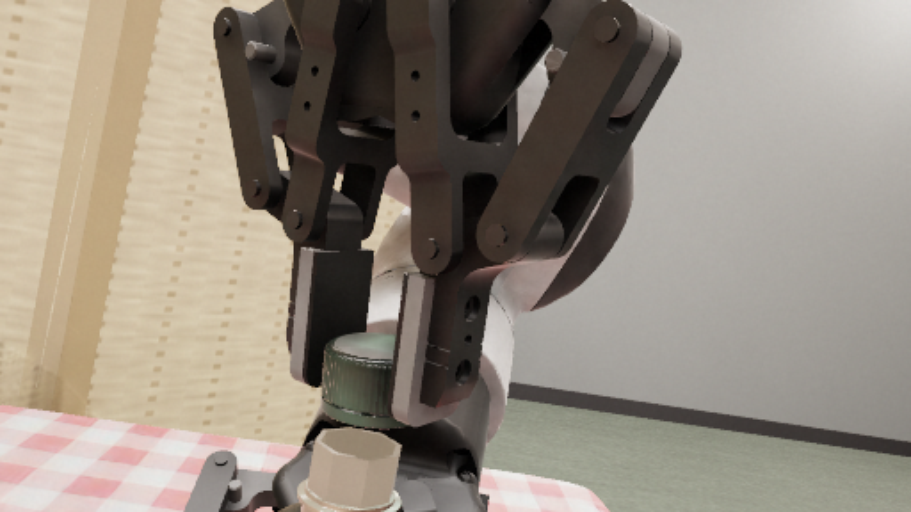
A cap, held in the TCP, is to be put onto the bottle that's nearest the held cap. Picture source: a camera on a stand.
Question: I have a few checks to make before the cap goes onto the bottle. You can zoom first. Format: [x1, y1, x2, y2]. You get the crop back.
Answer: [280, 312, 480, 512]
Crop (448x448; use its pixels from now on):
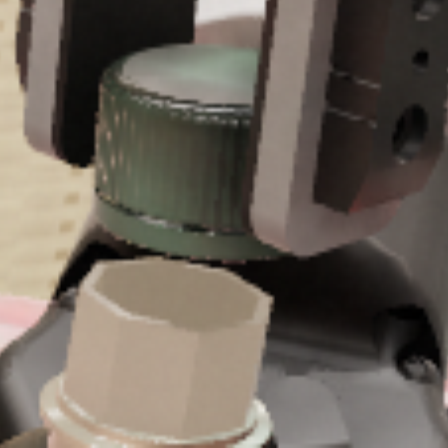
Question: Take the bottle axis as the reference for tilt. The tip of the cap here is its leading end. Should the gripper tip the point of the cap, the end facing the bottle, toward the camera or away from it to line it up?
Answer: Toward the camera
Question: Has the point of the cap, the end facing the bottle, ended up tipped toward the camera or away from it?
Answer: Away from it
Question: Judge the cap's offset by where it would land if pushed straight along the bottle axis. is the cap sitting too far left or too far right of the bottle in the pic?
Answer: too far right
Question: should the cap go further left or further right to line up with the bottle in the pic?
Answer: further left
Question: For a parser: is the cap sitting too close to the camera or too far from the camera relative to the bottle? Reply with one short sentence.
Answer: It is too close to the camera.
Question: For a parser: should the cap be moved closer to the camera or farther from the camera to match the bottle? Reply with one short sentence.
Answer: It should be moved farther from the camera.
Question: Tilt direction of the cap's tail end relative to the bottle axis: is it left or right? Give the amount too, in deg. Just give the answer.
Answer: left, 4 degrees
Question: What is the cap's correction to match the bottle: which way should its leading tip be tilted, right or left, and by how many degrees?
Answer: Left, 4 degrees
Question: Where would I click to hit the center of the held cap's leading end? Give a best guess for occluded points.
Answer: [215, 213]
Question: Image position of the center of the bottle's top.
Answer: [177, 292]
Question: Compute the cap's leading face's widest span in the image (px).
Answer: 245 px
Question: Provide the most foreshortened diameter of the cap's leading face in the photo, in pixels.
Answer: 88 px
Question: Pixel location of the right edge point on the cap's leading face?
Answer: [336, 223]
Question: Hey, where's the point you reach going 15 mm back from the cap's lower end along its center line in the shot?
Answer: [225, 93]
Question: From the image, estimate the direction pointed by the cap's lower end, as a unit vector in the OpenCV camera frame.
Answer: [-0.10, 0.98, 0.16]
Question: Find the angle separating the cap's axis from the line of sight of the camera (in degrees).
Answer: 69 degrees
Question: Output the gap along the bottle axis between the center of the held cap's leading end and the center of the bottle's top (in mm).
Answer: 11.6 mm
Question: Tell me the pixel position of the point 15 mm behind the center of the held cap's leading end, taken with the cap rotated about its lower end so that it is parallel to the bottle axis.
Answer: [235, 93]
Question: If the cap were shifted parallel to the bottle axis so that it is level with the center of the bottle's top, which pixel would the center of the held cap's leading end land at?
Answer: [199, 305]
